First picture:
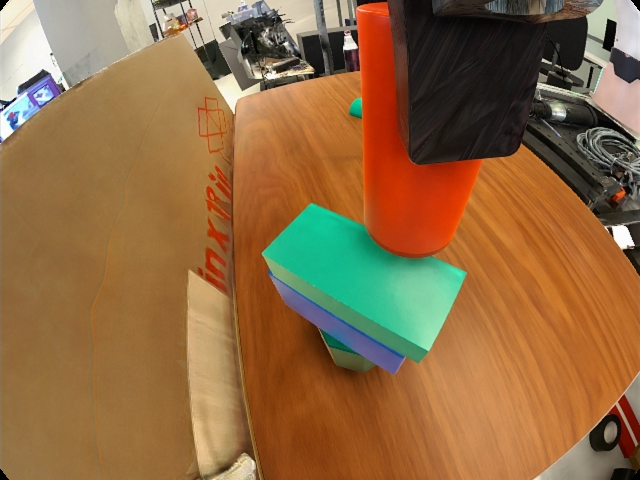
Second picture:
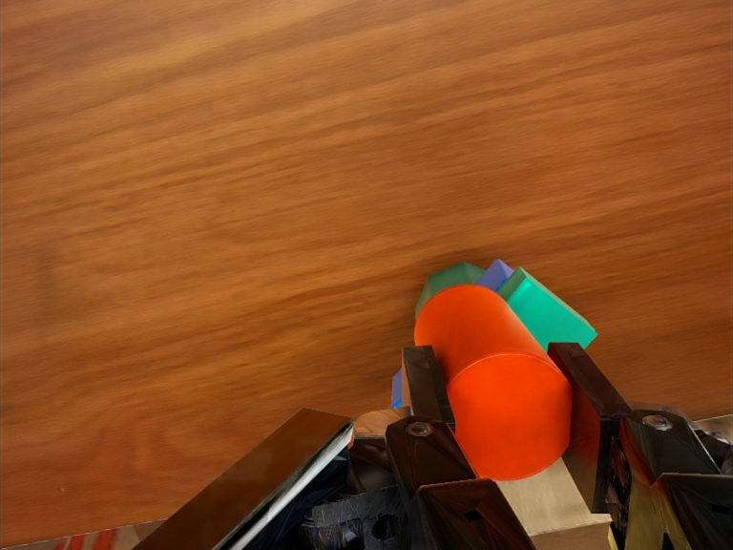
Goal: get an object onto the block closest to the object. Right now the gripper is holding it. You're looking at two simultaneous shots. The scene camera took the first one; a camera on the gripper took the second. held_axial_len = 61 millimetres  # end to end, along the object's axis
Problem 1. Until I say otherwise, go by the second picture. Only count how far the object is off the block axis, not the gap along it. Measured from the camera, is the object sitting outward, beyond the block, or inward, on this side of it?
Inward

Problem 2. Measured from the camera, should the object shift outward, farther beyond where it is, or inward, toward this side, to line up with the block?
Outward

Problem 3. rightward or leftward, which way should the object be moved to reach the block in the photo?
rightward

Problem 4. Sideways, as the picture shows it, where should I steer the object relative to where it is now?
Further right

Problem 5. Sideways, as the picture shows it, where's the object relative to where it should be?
Too far left

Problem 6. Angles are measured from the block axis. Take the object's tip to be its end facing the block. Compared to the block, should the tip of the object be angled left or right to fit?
Right.

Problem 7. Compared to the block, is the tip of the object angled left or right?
Left.

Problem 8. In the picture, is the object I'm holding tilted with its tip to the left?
Yes
